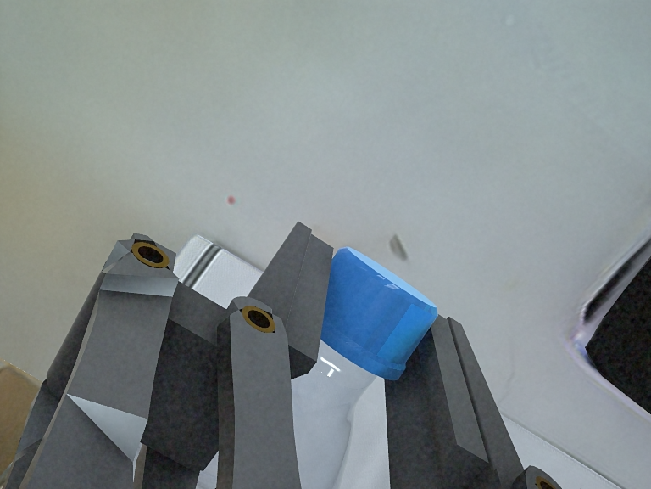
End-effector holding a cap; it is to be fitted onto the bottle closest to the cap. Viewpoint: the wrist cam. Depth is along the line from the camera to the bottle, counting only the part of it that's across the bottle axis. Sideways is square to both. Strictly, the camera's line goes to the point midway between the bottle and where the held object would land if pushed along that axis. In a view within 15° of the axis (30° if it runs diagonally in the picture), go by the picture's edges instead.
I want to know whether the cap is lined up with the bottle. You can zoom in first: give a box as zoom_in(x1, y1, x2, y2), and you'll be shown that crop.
zoom_in(260, 240, 490, 470)
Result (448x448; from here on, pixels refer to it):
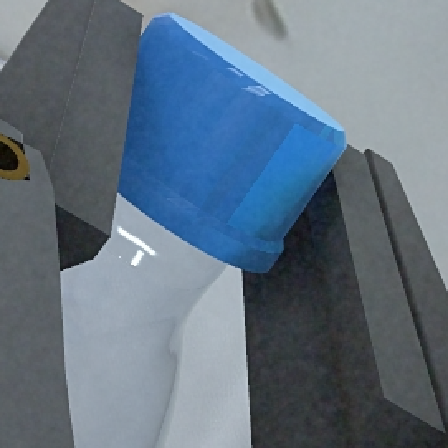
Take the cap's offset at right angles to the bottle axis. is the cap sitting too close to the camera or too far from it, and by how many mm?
too close to the camera, 5 mm
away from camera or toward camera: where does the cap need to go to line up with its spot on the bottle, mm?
away from camera, 5 mm
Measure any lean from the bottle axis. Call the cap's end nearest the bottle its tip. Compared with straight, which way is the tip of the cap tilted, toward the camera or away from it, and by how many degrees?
Toward the camera, 22°
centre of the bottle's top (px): (155, 209)
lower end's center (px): (170, 196)
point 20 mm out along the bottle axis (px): (231, 113)
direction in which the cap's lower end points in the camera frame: [-0.55, 0.83, 0.10]
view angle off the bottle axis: 55°
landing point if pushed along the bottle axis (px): (145, 227)
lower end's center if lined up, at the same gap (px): (179, 178)
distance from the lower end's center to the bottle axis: 5 mm
